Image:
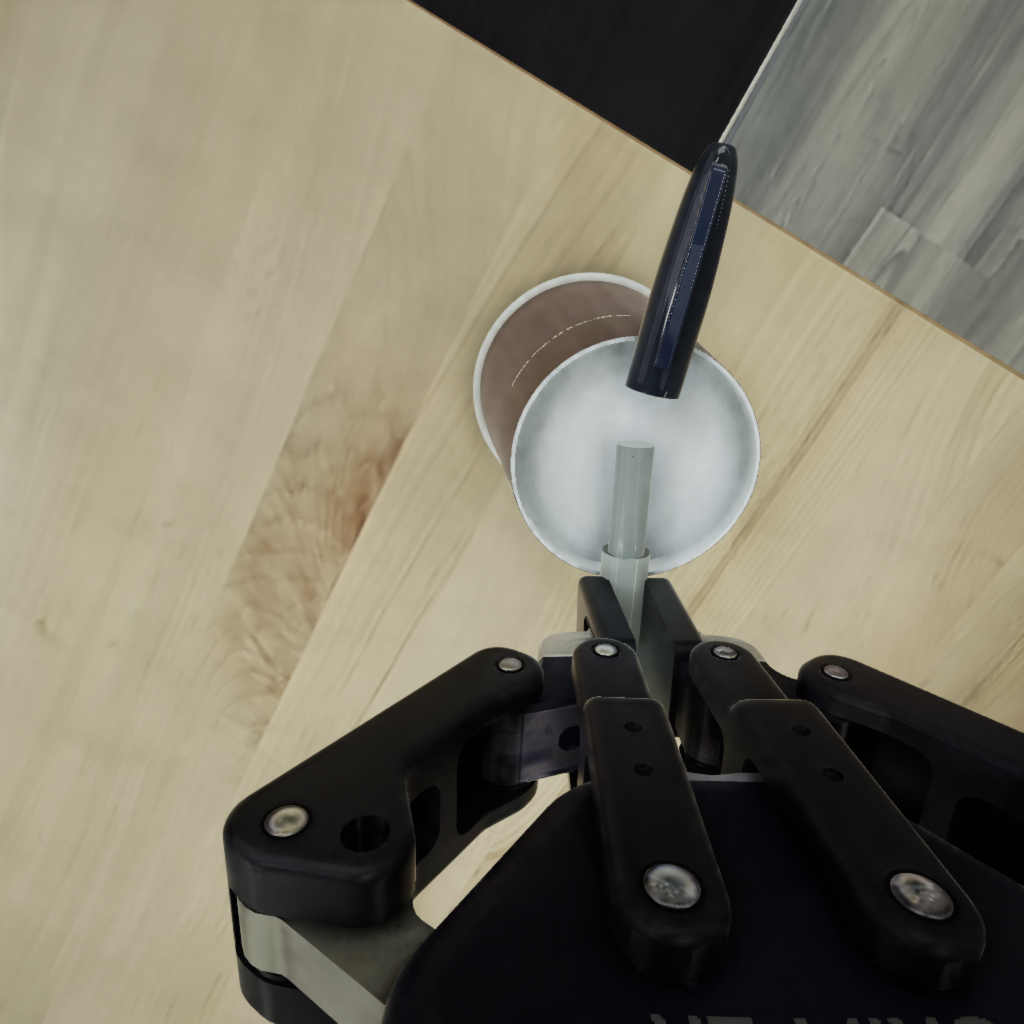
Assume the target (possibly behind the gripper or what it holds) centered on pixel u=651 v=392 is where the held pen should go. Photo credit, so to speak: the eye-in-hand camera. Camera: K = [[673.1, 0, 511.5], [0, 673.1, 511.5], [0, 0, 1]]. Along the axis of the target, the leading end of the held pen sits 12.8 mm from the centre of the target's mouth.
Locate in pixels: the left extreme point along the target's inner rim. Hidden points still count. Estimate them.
(628, 386)

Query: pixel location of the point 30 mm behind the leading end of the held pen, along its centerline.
(624, 563)

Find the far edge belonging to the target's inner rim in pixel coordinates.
(652, 390)

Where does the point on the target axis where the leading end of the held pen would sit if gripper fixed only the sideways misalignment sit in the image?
(635, 446)

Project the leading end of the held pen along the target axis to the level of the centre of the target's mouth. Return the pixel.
(651, 390)

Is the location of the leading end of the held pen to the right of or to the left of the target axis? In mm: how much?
left, 0.1 mm

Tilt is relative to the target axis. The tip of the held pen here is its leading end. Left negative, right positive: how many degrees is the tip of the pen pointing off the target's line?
-11°

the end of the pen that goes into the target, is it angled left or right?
left
